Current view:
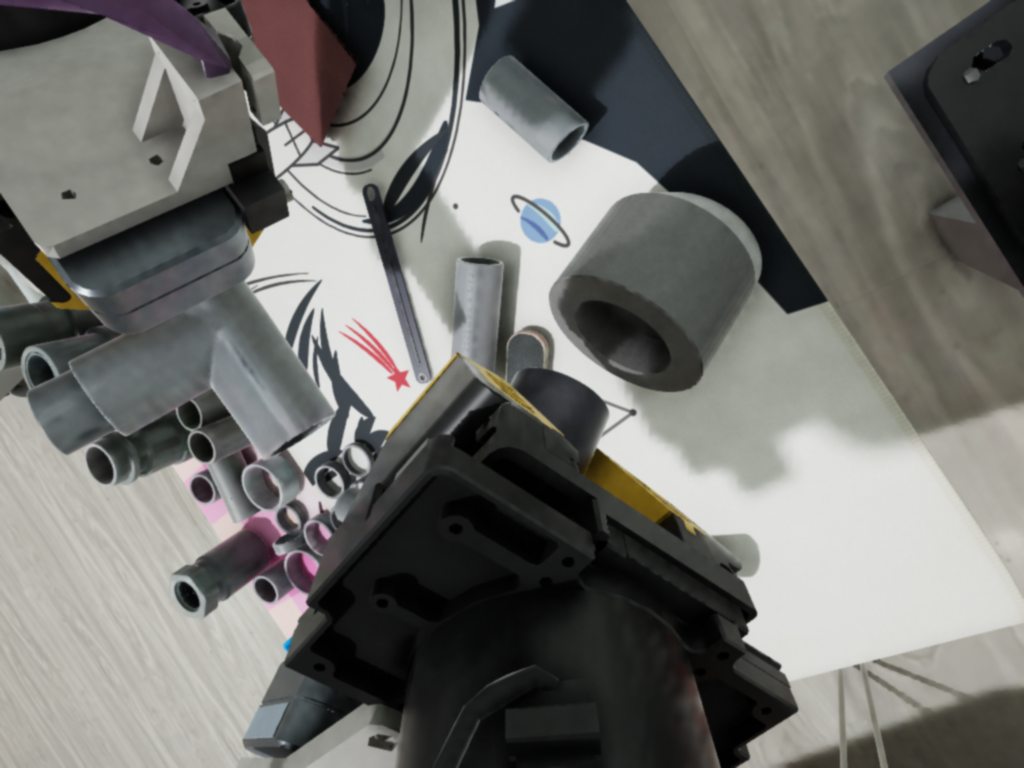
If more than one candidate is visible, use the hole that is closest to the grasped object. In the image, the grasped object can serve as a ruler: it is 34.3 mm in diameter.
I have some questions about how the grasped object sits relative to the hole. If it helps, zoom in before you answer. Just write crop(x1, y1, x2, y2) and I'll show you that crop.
crop(440, 220, 720, 500)
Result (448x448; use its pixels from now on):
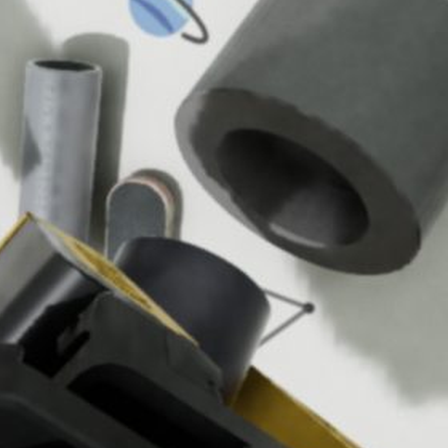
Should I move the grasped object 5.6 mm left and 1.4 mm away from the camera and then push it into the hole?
No. That move goes the wrong way. Tilt the grasped object's back end 8° left and 5° away from the camera, pivoting on its leading end. Move the grasped object 5.6 mm right and 1.4 mm away from the camera. Then push it straight in.
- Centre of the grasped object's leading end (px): x=194, y=283
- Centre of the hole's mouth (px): x=289, y=189
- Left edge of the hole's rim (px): x=217, y=141
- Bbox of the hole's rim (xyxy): [215, 128, 369, 245]
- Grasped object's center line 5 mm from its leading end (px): x=184, y=303
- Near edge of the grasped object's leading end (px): x=213, y=251
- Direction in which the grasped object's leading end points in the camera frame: [0.42, -0.81, 0.40]
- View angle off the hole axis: 63°
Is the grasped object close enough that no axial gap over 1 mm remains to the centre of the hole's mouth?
No
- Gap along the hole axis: 31.1 mm
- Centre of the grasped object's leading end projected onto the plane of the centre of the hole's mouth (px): x=269, y=173
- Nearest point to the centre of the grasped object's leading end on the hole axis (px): x=215, y=300
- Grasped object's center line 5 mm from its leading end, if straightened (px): x=181, y=302
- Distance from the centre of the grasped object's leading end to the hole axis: 5.8 mm
